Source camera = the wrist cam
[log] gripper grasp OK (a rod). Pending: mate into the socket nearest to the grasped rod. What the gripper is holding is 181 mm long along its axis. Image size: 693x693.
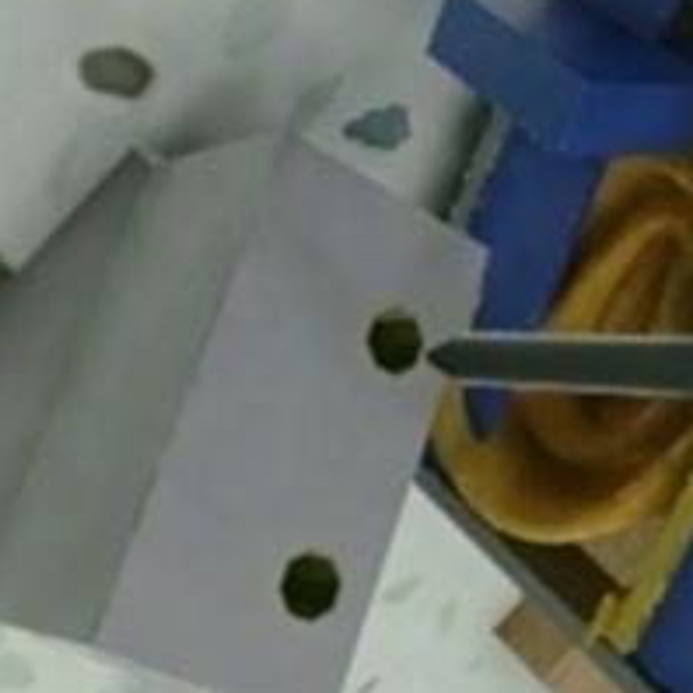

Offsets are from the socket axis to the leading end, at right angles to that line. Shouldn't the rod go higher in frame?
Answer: Yes

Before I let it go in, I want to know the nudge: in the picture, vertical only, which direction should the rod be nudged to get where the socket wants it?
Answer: Up

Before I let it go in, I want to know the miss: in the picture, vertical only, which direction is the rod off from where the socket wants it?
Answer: Down

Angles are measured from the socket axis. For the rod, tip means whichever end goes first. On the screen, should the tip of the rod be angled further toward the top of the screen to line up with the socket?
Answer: No

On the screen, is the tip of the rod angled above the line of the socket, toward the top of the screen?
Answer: Yes

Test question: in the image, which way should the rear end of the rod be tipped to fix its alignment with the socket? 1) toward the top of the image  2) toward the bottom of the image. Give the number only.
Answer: 1

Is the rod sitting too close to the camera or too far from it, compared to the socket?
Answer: Too close

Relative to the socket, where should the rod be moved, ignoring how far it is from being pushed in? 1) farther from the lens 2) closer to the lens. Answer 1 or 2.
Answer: 1
